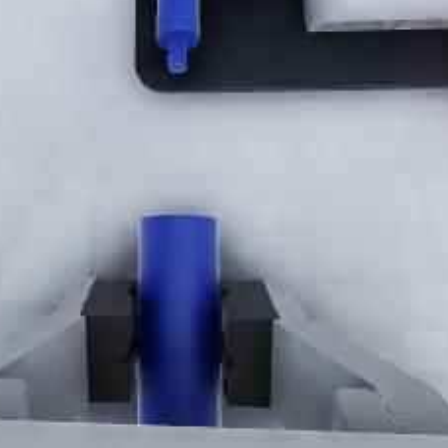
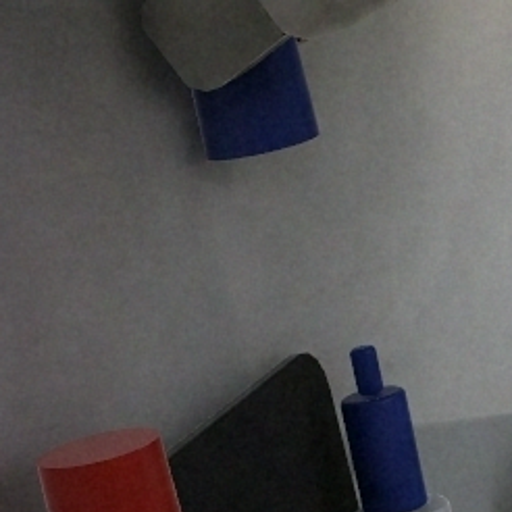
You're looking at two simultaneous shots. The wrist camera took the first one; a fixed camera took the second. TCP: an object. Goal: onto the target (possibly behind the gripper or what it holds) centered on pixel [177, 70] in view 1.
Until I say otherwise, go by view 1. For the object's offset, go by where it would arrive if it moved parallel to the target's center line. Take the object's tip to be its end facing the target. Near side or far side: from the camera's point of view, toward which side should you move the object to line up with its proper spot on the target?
Near side
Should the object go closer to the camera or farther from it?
Closer
